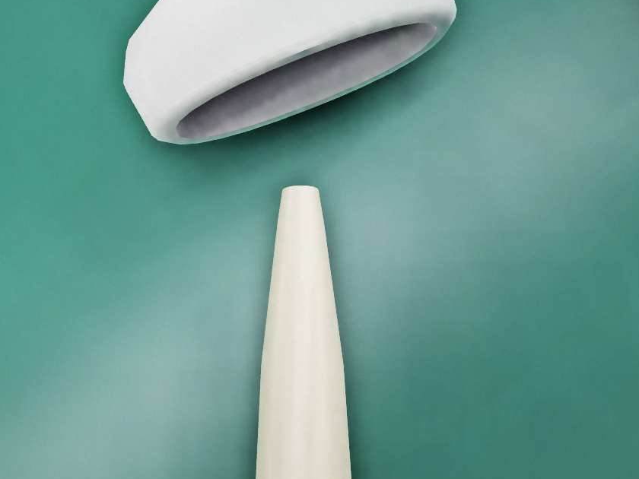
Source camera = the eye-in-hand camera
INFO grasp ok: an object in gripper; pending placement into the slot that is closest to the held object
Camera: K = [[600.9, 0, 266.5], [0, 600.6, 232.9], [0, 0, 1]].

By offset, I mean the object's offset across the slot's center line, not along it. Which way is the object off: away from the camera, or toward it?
toward
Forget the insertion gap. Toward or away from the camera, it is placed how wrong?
Too much toward the camera
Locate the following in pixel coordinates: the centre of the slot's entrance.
x=305, y=83
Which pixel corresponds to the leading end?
x=300, y=190
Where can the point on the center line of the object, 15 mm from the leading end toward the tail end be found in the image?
x=302, y=393
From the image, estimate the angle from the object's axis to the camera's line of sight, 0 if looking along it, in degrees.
75
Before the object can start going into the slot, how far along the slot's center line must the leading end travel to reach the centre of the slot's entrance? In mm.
8 mm
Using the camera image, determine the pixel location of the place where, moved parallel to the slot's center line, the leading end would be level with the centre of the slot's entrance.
x=262, y=96
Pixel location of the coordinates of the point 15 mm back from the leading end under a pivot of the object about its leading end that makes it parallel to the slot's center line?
x=376, y=380
